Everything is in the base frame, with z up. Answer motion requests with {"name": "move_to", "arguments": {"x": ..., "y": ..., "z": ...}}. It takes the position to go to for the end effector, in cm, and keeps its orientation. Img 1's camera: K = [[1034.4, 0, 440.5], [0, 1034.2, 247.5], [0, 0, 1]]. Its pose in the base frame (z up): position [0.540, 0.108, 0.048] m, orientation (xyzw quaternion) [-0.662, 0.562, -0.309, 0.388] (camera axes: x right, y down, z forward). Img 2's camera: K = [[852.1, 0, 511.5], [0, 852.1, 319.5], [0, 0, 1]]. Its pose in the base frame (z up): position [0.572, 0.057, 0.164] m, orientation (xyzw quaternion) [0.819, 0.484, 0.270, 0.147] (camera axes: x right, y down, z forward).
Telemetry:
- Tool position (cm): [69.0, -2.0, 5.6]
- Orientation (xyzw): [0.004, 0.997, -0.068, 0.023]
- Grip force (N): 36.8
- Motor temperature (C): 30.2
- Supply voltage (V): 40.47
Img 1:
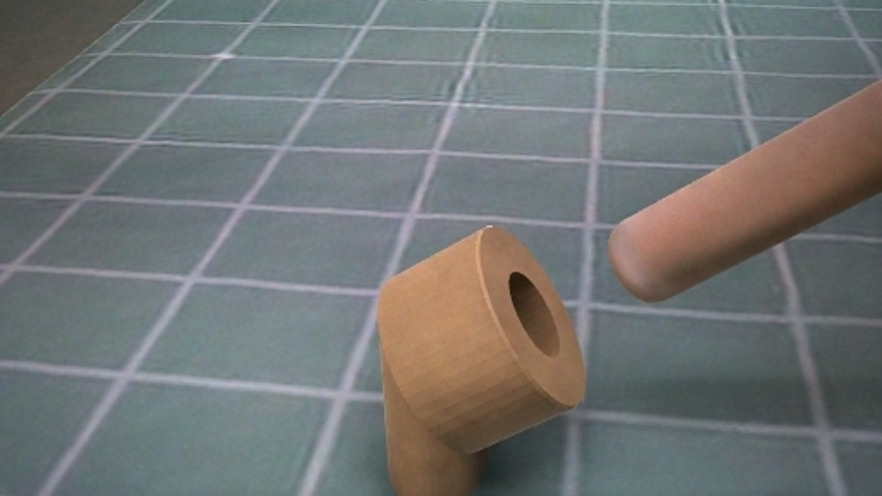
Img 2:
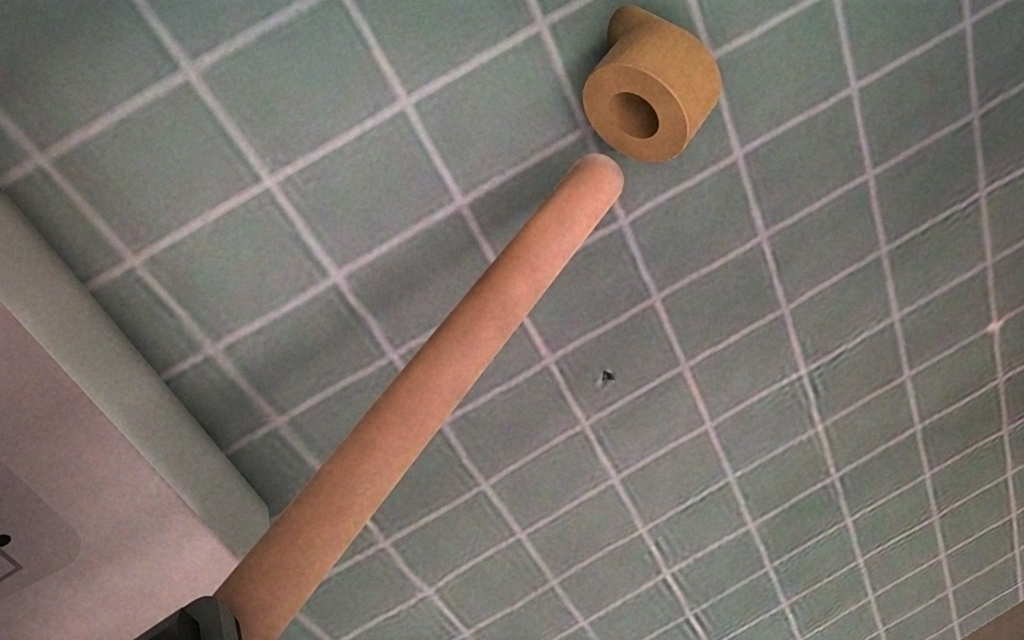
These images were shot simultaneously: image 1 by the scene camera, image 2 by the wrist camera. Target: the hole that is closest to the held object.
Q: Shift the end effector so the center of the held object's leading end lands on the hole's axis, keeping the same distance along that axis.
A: {"name": "move_to", "arguments": {"x": 68.3, "y": -1.8, "z": 6.0}}
